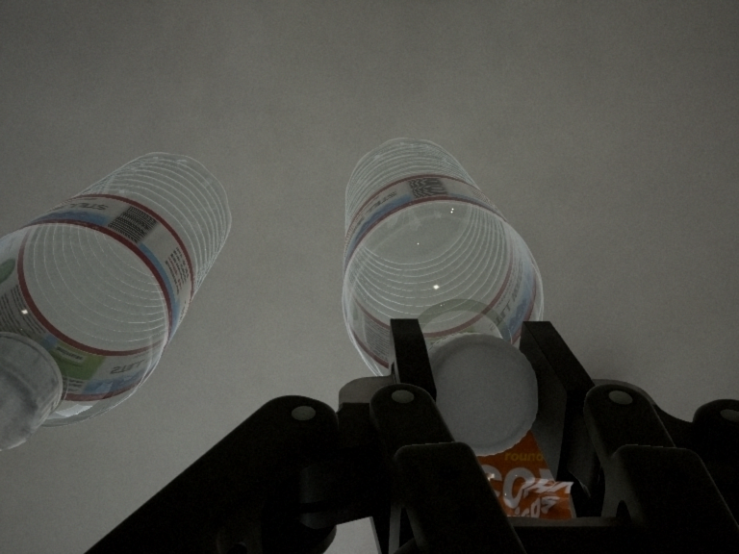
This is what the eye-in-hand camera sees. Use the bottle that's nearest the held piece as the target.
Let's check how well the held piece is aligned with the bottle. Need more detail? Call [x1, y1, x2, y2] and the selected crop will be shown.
[310, 210, 570, 470]
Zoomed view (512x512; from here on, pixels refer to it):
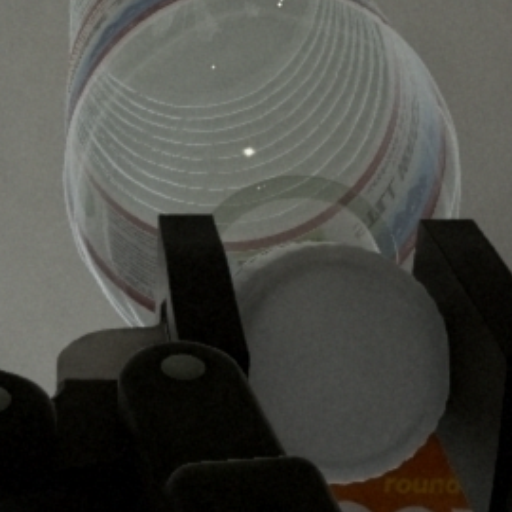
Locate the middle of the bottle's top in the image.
[293, 276]
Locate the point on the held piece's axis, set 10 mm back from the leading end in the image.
[328, 360]
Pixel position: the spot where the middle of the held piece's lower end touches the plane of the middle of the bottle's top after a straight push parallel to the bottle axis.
[289, 279]
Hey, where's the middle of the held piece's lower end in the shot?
[313, 353]
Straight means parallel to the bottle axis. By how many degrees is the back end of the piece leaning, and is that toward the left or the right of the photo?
8°, toward the right.
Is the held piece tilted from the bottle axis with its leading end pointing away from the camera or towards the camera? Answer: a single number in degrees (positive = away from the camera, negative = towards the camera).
23
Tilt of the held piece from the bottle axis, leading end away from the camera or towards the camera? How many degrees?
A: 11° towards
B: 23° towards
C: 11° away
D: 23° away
D
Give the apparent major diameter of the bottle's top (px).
214 px
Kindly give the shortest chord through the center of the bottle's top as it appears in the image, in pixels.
188 px
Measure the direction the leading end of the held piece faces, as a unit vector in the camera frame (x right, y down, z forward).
[-0.03, 0.08, 1.00]
